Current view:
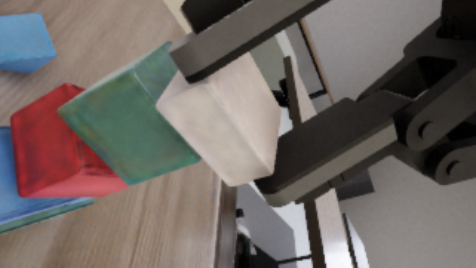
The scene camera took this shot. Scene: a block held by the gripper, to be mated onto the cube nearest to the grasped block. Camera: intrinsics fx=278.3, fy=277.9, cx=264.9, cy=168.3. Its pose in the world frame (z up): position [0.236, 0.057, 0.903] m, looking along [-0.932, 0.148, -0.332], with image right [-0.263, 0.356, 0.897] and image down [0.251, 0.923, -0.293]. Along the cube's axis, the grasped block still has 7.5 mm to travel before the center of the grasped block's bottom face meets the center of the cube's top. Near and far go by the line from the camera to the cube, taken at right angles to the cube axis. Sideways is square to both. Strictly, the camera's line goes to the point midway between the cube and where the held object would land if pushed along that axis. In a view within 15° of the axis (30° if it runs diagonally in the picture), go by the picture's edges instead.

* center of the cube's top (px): (186, 98)
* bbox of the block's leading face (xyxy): [151, 46, 245, 189]
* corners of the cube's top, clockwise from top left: (129, 69), (172, 37), (222, 116), (201, 164)
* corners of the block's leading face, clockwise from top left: (190, 46), (245, 125), (229, 189), (151, 106)
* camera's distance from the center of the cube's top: 9.1 cm
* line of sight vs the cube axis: 61°
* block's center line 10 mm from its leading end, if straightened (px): (240, 105)
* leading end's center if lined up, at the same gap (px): (206, 89)
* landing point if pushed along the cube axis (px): (189, 127)
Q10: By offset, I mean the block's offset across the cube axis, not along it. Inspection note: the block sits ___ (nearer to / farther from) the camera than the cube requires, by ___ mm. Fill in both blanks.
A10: Nearer to, 6.3 mm
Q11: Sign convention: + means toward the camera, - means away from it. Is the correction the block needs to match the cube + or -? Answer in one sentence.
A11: The correction is -.
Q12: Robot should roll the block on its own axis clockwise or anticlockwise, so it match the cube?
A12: clockwise
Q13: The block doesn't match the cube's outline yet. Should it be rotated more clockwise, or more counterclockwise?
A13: It should be rotated more clockwise.
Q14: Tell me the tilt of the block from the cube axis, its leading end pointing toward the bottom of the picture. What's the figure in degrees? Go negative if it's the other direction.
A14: -1
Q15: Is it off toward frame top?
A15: No
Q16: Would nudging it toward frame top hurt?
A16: No
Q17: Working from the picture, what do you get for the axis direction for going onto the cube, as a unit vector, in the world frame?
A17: [0.00, 0.00, -1.00]
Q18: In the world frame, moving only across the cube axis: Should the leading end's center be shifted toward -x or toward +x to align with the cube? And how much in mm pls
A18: 5.1 mm -x
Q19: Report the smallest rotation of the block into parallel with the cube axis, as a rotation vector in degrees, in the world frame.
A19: [2, -6, 0]
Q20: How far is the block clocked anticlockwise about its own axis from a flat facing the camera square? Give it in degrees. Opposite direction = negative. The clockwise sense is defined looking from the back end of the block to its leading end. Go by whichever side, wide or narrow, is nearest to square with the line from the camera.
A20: +28
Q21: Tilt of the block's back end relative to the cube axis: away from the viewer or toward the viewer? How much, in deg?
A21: 6° toward
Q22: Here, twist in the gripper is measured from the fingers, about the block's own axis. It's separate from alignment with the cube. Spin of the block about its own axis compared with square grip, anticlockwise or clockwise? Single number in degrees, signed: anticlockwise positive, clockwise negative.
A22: +8
